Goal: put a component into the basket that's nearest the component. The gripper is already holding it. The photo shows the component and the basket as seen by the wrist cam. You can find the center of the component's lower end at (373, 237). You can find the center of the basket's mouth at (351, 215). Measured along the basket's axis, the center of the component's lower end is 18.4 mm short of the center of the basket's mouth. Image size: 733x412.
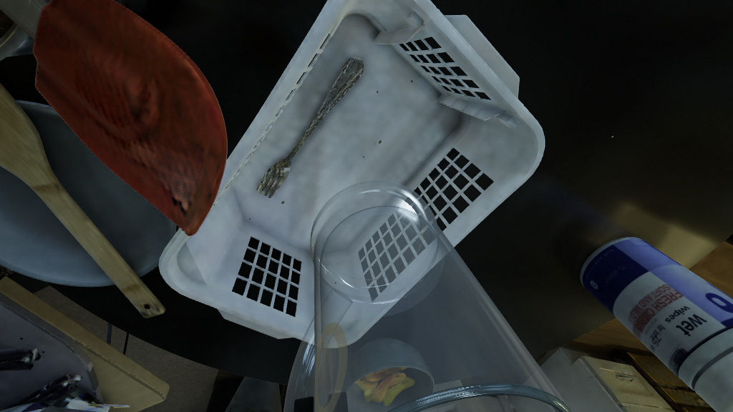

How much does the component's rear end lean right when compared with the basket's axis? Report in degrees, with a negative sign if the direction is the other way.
1
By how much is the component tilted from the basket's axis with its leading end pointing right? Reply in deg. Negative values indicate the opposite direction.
-1
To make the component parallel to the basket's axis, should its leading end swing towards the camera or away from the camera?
Towards
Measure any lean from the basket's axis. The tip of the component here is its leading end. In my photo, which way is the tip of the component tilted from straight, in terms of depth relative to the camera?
Away from the camera
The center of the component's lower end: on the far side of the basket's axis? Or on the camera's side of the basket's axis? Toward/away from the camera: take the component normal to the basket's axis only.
Far side
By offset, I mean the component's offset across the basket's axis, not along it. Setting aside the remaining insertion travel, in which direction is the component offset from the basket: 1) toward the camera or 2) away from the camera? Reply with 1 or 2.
2
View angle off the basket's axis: 32 degrees
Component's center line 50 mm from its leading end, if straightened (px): (386, 284)
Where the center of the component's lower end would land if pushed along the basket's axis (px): (369, 224)
